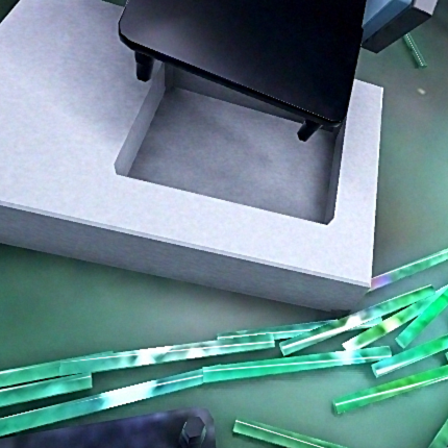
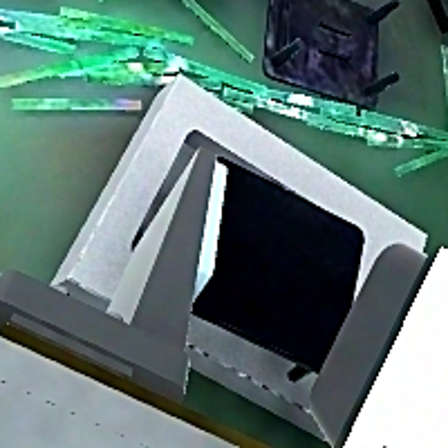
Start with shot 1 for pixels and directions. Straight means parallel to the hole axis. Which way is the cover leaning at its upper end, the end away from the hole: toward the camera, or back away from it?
Toward the camera

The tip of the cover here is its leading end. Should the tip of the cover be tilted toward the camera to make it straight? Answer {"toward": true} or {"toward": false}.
{"toward": true}

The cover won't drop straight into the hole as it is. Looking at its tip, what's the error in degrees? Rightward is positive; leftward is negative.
-7°

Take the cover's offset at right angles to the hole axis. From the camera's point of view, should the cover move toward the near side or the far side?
Toward the near side.

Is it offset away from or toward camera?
Away

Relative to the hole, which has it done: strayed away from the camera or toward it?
away

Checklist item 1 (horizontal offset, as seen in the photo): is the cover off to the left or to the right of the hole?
Left
